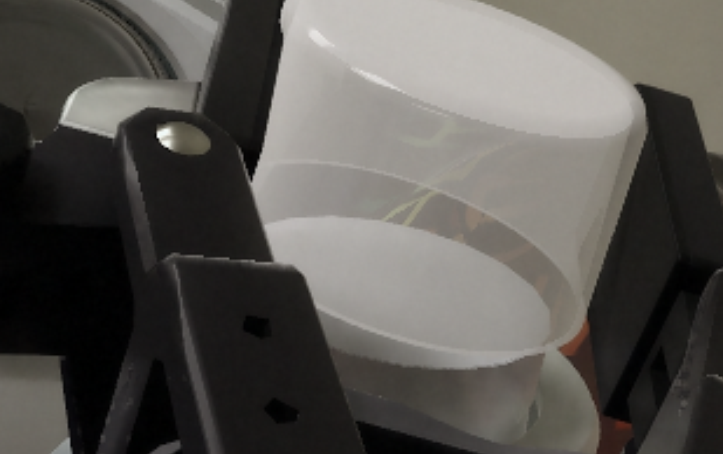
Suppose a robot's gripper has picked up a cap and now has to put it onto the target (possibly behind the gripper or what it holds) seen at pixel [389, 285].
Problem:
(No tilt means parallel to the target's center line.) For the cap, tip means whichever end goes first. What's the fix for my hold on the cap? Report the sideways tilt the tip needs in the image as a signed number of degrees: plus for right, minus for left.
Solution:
6°

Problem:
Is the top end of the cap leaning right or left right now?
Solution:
Right

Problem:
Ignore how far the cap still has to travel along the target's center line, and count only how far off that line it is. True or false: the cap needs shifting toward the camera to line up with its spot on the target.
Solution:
False
